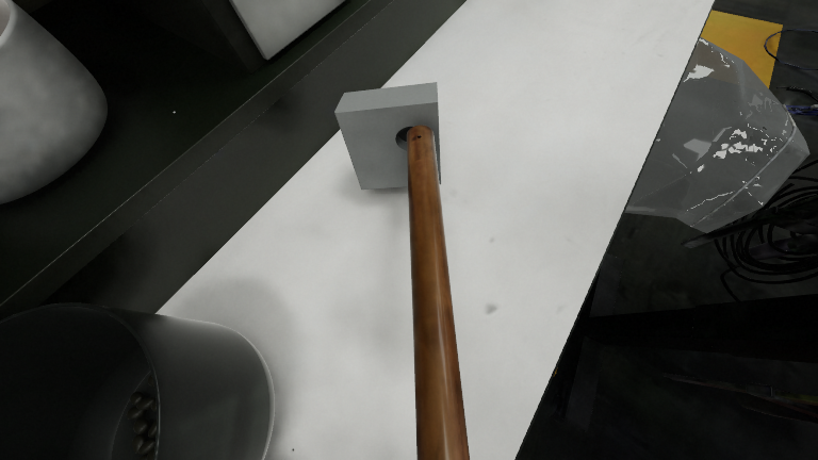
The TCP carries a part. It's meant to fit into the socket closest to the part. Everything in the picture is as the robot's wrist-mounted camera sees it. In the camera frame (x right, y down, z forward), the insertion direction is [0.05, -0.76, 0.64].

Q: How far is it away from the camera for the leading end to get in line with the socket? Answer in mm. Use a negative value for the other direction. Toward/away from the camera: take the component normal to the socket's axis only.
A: +5.9
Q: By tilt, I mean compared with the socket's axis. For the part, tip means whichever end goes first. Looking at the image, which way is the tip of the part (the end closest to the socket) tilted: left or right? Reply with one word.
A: left
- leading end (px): (419, 133)
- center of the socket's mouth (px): (412, 139)
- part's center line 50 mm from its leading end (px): (423, 185)
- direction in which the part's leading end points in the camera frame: [-0.01, -0.76, 0.65]
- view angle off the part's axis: 29°
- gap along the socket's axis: 2.3 mm
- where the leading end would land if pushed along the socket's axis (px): (420, 131)
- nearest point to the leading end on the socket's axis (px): (412, 141)
